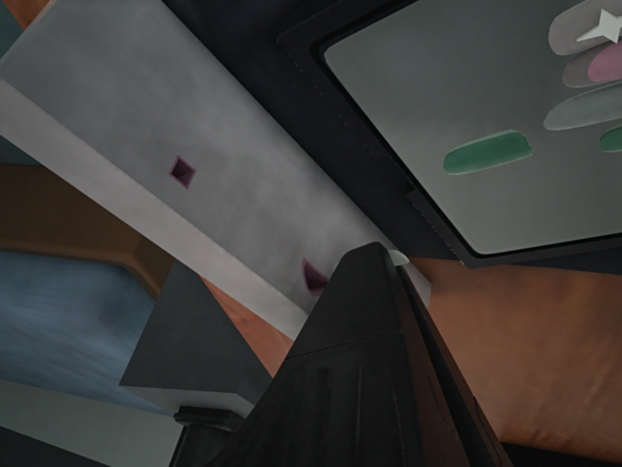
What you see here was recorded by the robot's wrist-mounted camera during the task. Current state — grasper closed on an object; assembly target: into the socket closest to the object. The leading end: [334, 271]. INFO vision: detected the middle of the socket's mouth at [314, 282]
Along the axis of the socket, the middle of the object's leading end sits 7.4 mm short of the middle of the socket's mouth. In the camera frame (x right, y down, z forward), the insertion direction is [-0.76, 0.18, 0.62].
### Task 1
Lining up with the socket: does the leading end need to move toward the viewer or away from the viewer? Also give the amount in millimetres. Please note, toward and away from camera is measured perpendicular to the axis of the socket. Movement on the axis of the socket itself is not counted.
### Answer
0.0 mm
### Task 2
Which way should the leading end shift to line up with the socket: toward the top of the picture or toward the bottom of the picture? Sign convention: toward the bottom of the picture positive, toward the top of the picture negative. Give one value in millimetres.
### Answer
1.8
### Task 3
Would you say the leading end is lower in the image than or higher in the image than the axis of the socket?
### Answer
higher
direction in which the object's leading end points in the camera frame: [-0.76, 0.19, 0.62]
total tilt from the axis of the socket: 1 degree
